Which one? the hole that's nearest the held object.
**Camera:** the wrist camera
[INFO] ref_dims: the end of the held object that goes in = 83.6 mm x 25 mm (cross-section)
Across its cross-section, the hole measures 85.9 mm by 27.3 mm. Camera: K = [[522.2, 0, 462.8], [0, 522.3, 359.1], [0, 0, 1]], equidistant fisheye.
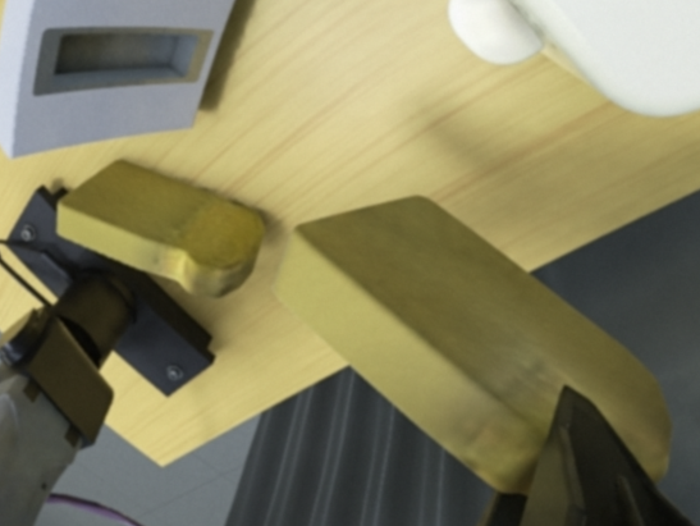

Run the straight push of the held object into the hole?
No. Shift the held object 4.4 mm toward the top of the picture and 8.6 mm nearer to the camera. Then push it straight in.
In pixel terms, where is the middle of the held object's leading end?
(352, 232)
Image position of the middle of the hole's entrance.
(129, 57)
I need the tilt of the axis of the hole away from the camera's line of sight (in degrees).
35°
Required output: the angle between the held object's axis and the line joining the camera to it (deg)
65°
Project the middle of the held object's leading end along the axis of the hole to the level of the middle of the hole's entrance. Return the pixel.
(133, 70)
